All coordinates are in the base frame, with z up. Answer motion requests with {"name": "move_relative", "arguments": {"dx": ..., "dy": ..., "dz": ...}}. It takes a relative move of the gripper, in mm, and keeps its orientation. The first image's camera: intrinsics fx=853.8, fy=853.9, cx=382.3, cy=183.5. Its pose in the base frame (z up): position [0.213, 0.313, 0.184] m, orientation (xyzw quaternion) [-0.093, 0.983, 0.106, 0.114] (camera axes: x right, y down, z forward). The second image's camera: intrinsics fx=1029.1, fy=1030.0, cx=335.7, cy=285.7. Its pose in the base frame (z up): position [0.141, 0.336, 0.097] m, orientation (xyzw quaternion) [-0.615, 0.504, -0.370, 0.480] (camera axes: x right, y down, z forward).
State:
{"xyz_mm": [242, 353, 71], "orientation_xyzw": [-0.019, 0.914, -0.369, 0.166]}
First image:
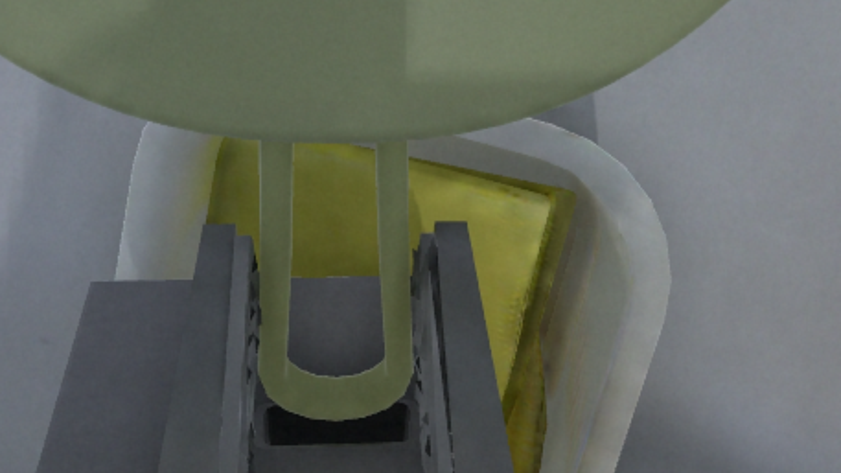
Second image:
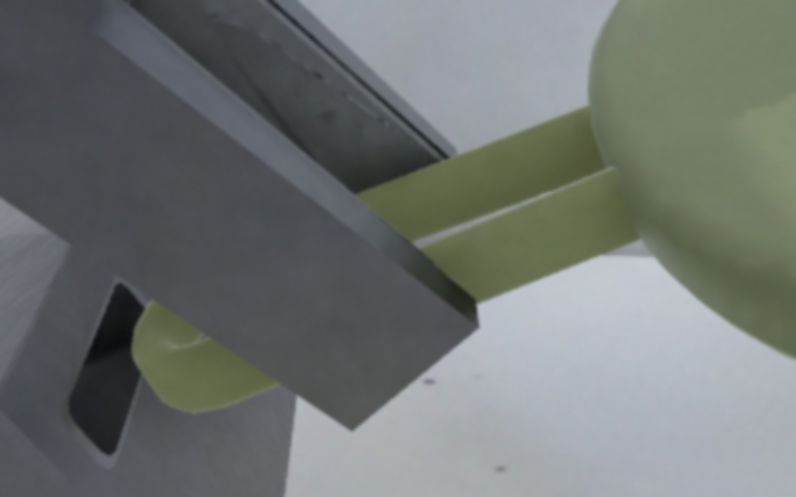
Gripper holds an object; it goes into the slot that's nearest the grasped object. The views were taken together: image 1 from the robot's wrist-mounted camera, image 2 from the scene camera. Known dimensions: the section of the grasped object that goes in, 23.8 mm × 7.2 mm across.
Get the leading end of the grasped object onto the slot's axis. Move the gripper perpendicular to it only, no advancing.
{"name": "move_relative", "arguments": {"dx": 0, "dy": 0, "dz": 0}}
